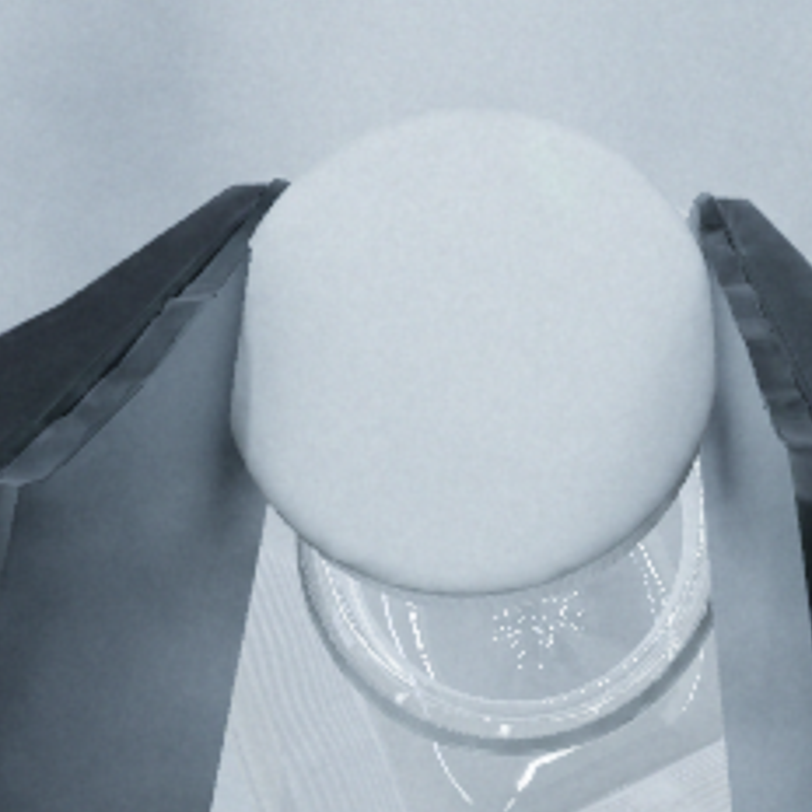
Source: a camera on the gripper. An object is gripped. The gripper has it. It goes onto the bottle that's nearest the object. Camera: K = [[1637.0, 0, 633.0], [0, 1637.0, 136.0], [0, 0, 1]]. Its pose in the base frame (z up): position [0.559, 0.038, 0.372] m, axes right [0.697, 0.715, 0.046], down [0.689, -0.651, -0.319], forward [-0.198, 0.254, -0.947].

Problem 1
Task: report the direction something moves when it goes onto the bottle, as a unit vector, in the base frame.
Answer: [0.00, 0.00, -1.00]
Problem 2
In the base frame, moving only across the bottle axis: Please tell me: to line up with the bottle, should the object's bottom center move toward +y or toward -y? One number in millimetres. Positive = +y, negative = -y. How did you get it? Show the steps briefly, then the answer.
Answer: Move to the right ≈ 3.0 mm, along [0.70, 0.72, 0.00]
Move toward the bottom of the picture ≈ 10.7 mm, along [0.72, -0.70, 0.00]
y: 3.0 × 0.72 + 10.7 × -0.7 = -5.3 mm
Answer: -5.3
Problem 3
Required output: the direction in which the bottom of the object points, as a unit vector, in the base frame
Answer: [0.02, -0.01, -1.00]
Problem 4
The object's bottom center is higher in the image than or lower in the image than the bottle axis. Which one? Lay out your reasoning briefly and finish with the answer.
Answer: Bottom at x=479, y=368, bottle at x=514, y=507
Gap along the axis ≈ 6.8 mm
Pushed straight on, it lands at x=482, y=383
Its miss has a component of 124.3 px toward the top of the picture
Scale that way ≈ 11.61 px/mm
Offset = 124.3 / 11.61 = 10.7 mm
Answer: Higher
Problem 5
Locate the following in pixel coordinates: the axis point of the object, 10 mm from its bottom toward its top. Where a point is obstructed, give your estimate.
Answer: x=472, y=342
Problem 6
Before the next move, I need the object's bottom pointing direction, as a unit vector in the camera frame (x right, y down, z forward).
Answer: [-0.04, 0.34, 0.94]
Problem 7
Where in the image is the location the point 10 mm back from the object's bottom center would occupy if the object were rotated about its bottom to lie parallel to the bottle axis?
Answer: x=473, y=345
